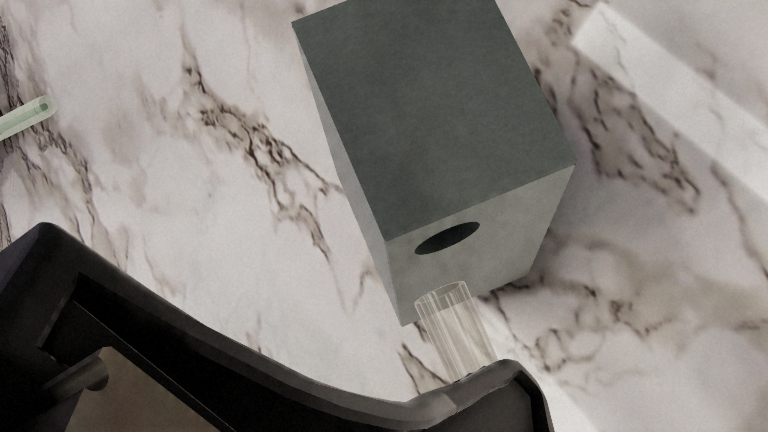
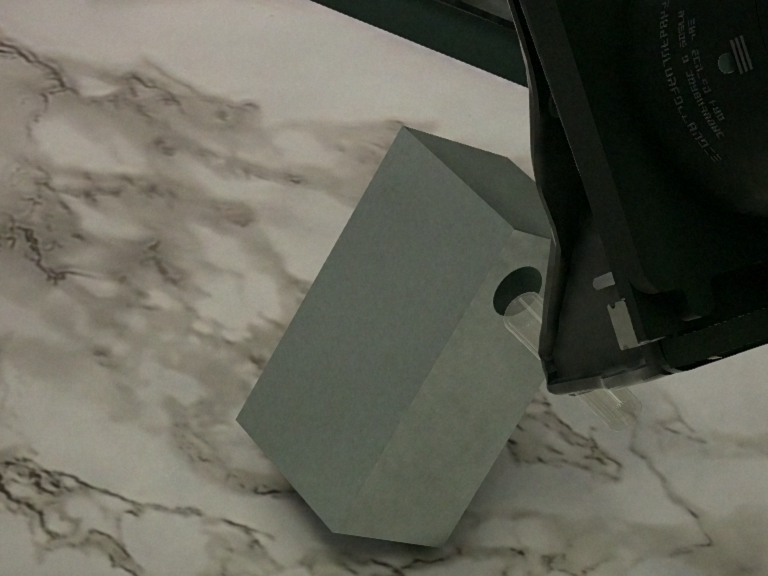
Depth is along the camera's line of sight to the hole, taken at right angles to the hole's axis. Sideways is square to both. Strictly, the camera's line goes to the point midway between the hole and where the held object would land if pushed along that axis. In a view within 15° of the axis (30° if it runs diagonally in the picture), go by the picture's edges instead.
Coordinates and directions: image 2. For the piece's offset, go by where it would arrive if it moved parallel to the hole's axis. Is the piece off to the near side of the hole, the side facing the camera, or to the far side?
near
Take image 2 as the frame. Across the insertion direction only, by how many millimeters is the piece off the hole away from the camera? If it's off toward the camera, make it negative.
-5.1 mm
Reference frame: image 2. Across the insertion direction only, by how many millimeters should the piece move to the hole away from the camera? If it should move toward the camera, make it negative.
+5.1 mm
